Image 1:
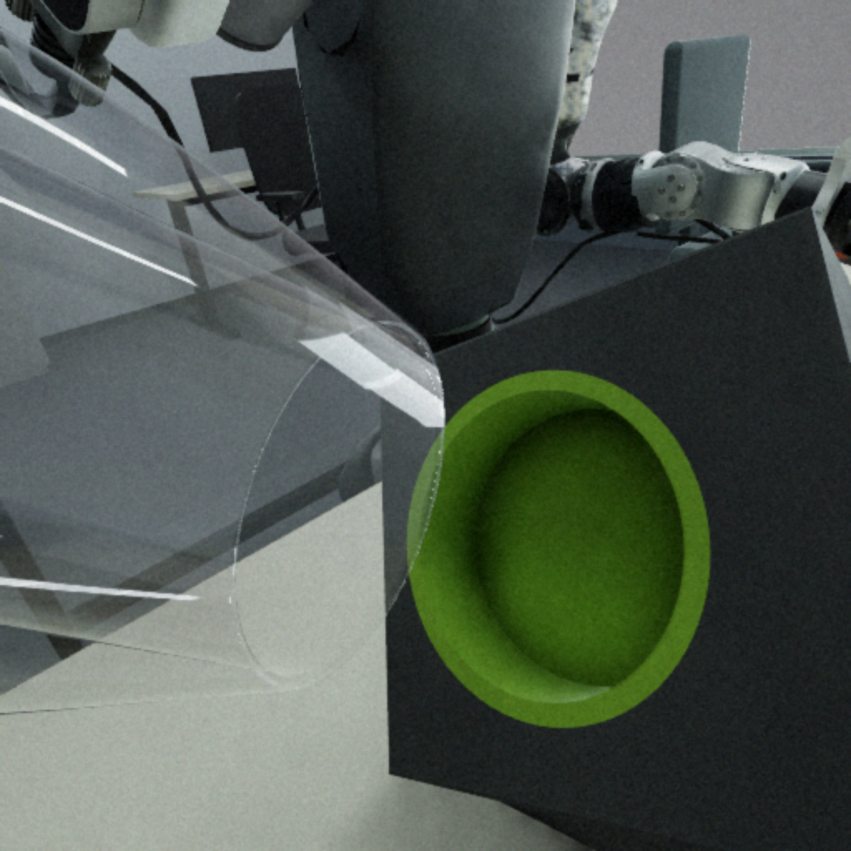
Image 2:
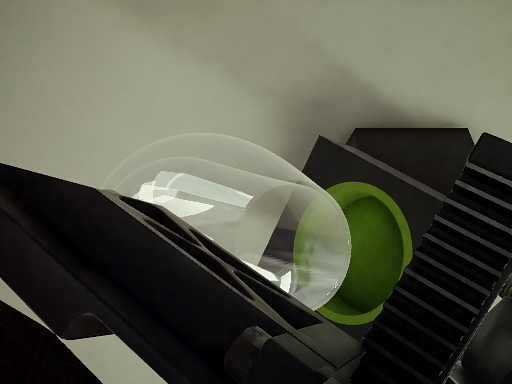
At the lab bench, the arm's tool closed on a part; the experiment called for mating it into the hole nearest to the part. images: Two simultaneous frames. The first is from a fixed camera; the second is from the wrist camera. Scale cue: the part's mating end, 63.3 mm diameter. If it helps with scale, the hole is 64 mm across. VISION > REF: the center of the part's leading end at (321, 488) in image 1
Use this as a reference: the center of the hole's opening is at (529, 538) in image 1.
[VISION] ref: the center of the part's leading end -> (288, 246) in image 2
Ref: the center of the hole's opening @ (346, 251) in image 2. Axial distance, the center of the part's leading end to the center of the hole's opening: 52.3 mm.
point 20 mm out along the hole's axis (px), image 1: (469, 534)
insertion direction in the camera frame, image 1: [0.68, 0.17, 0.71]
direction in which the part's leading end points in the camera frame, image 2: [0.55, 0.15, 0.82]
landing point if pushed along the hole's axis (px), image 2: (357, 253)
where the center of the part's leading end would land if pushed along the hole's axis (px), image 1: (515, 509)

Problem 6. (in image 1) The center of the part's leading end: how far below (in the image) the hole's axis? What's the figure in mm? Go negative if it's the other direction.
-5.8

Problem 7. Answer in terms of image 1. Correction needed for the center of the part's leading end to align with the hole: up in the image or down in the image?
down

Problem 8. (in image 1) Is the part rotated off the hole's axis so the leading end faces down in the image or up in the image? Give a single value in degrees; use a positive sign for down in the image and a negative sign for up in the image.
10

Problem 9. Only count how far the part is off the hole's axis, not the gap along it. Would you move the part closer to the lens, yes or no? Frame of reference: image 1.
Yes

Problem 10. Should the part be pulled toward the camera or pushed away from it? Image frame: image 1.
pulled

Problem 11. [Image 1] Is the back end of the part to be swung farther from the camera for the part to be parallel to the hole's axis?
no

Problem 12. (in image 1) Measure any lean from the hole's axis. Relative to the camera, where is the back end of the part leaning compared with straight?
Away from the camera
